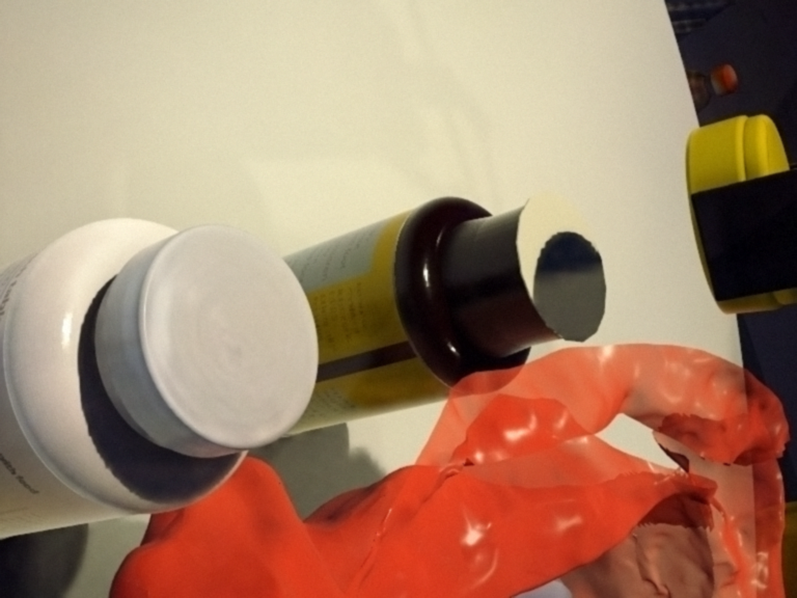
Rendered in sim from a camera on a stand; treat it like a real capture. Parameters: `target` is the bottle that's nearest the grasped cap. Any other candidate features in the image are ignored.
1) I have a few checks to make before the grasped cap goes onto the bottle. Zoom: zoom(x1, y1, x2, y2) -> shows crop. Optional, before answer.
zoom(427, 60, 797, 430)
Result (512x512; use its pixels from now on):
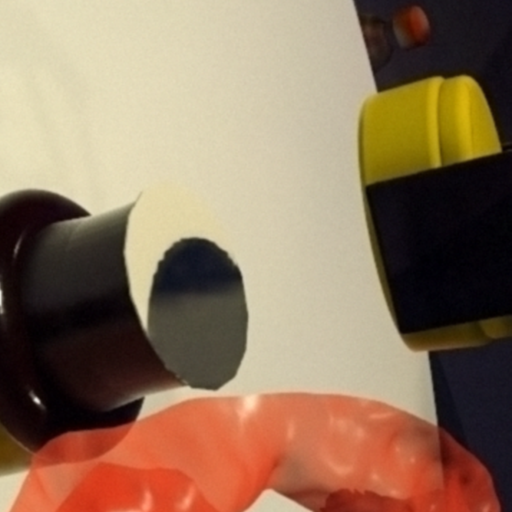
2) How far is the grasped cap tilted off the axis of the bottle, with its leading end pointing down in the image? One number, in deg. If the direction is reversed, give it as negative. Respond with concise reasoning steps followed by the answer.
Leading end at [394, 223]
10 mm back along its center line: [461, 210]
If it were straight, that would be at [456, 205]
The difference has a component of 6.4 px down in the image
At about 6.74 px/mm, that's 6.4 / 6.74 = 0.9 mm
Its rear end leans asin(0.9 / 10) = 5° that way, so its leading end points up in the image
So: -5
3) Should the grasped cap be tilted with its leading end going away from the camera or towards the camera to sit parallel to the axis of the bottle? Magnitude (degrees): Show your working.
Leading end at [394, 223]
10 mm back along its center line: [461, 210]
If it were straight, that would be at [456, 205]
The difference has a component of 5.3 px away from the camera
At about 2.5 px/mm, that's 5.3 / 2.5 = 2.1 mm
Its rear end leans asin(2.1 / 10) = 12° that way, so its leading end points towards the camera
So: 12° away
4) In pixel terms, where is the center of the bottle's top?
[190, 285]
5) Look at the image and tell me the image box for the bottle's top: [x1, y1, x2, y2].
[126, 181, 248, 390]
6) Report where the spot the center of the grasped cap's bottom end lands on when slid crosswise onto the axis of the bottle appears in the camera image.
[393, 225]
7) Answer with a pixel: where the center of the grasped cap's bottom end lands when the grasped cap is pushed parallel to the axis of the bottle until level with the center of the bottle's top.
[190, 283]
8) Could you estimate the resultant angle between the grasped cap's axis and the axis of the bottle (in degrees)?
13
